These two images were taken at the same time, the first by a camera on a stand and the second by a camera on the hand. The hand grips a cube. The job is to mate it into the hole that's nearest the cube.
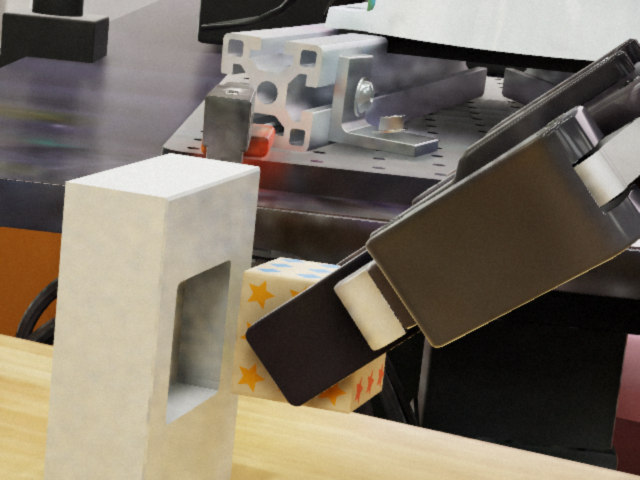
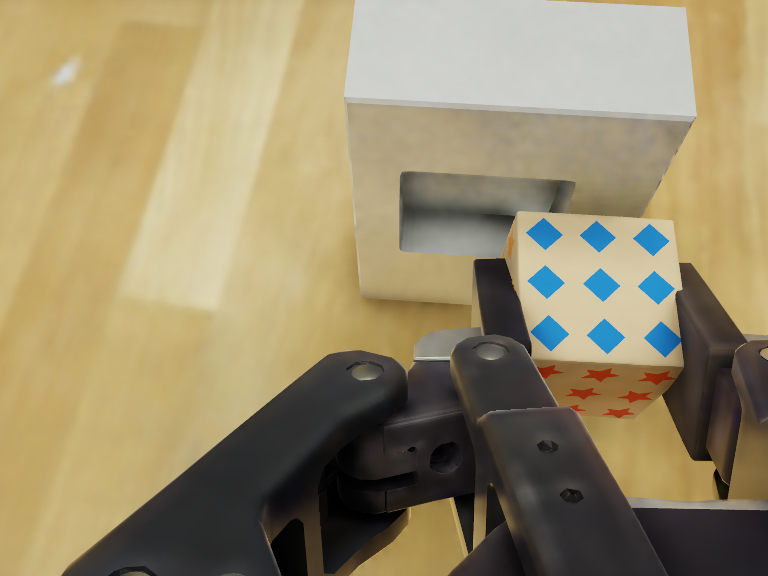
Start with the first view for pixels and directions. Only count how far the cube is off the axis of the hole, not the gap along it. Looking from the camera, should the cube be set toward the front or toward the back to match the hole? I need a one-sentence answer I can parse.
It should be set toward the front.
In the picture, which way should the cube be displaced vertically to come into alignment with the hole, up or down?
Down
